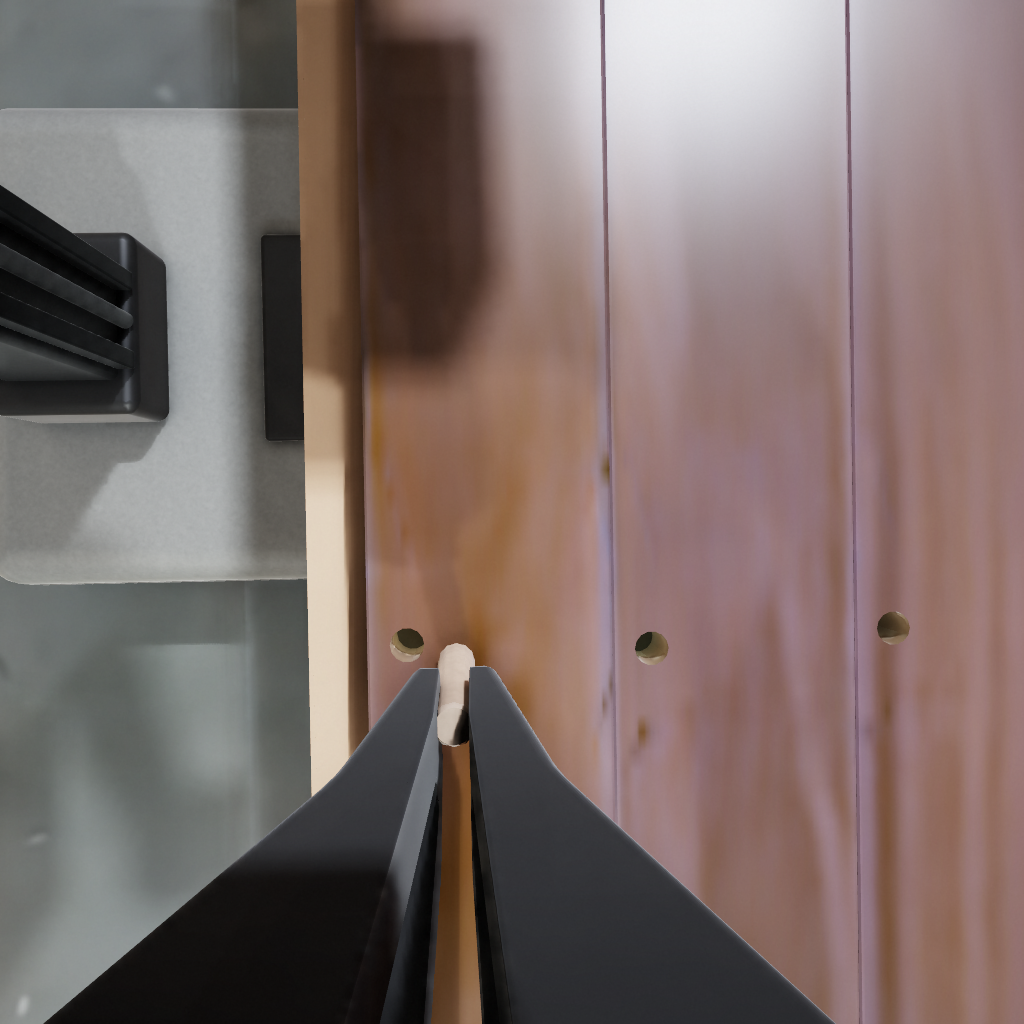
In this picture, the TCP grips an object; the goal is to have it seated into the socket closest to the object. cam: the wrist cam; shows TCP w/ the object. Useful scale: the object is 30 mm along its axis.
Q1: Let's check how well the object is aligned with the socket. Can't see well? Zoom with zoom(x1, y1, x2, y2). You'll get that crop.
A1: zoom(310, 570, 540, 800)
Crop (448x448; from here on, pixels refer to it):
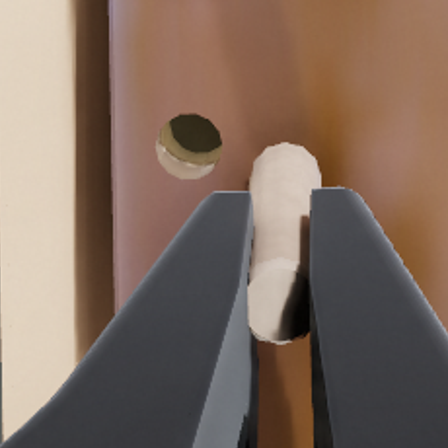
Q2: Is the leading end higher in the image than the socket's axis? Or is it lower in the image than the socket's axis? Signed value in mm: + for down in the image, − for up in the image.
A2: 2
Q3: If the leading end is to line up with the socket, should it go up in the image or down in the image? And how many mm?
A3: Up, 2 mm
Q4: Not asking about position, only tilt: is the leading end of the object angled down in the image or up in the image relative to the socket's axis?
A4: Up
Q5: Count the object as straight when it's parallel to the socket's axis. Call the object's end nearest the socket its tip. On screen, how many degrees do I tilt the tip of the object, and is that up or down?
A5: 5°, down
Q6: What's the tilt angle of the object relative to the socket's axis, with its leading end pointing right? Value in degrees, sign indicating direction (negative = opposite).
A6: -1
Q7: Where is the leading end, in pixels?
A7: (285, 174)
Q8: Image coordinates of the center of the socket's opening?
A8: (189, 146)
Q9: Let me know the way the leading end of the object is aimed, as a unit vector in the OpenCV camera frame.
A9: [-0.05, -0.10, 0.99]
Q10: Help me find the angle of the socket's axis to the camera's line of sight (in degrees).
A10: 11°
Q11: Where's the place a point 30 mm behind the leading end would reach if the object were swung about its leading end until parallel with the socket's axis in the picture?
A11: (274, 264)
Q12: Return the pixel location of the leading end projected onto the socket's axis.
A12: (186, 152)
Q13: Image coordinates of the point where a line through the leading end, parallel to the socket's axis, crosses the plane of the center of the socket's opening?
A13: (286, 168)
